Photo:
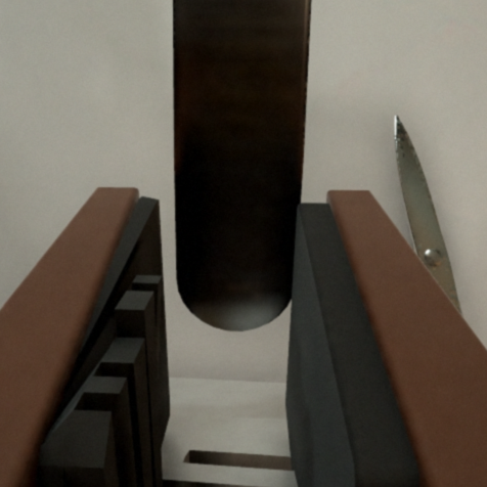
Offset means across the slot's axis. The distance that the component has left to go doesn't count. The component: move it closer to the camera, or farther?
Closer
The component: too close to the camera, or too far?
Too far
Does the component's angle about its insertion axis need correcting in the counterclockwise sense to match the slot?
No.
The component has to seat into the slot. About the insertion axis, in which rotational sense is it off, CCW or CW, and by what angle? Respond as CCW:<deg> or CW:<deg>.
CCW:6
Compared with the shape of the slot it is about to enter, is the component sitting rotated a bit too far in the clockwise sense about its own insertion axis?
No
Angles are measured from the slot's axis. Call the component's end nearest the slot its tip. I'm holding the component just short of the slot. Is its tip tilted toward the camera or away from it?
Away from the camera.
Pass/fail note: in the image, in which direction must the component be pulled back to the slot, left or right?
Right
